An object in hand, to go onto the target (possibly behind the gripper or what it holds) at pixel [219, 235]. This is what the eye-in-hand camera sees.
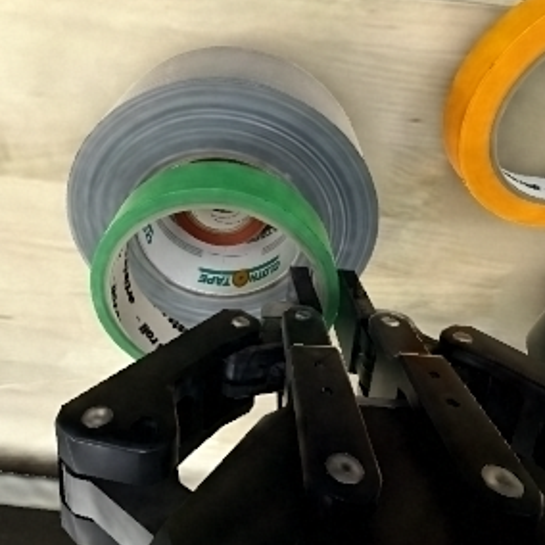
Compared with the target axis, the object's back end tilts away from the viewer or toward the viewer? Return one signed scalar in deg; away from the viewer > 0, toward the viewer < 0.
-6

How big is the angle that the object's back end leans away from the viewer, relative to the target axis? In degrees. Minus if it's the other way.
-6

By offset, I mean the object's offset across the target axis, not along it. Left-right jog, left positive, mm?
2 mm

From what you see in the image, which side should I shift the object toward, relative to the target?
The left
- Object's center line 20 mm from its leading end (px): [214, 293]
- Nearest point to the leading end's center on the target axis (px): [214, 263]
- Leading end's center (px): [219, 263]
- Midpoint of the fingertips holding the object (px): [321, 291]
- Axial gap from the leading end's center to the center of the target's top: 19 mm
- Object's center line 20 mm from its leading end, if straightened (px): [213, 297]
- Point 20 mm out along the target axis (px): [214, 264]
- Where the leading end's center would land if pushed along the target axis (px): [224, 235]

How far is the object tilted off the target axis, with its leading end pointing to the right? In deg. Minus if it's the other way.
-1
